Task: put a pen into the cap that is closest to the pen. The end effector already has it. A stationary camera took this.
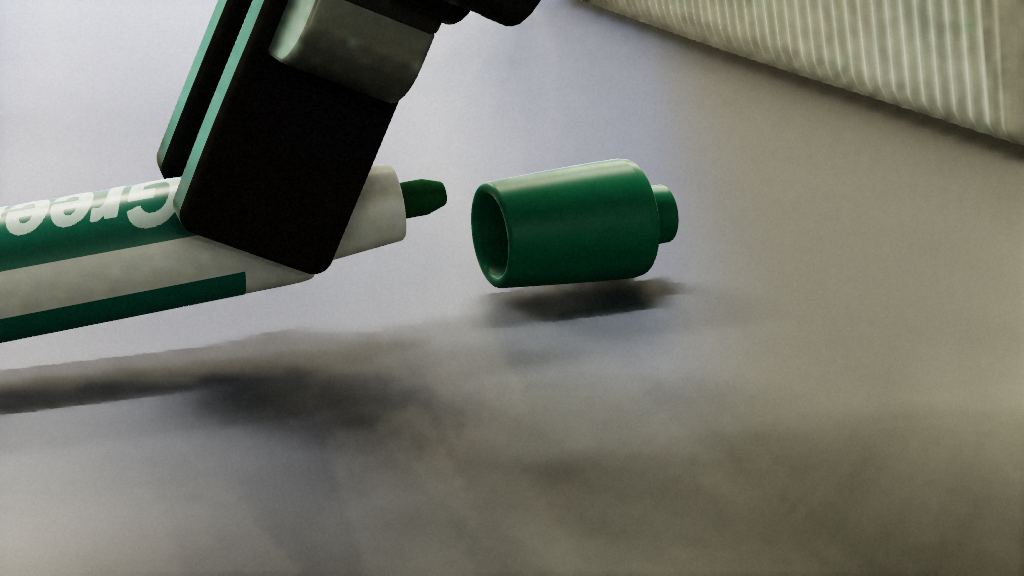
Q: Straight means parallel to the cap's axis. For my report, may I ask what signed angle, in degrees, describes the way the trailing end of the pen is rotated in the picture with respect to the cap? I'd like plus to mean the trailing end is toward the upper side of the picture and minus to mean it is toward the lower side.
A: -2°

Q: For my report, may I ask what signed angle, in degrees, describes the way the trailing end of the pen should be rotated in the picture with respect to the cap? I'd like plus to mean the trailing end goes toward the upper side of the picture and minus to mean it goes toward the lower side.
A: +2°

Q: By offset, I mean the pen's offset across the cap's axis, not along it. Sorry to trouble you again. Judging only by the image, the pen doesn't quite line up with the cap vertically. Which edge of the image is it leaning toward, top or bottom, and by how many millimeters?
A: Top, 7.0 mm

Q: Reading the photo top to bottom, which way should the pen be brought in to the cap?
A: Toward the bottom

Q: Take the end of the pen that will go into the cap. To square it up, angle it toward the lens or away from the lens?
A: Away from the lens

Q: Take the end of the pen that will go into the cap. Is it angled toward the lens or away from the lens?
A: Toward the lens

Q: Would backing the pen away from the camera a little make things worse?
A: No

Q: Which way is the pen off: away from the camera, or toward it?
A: toward

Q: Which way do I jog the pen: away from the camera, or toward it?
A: away
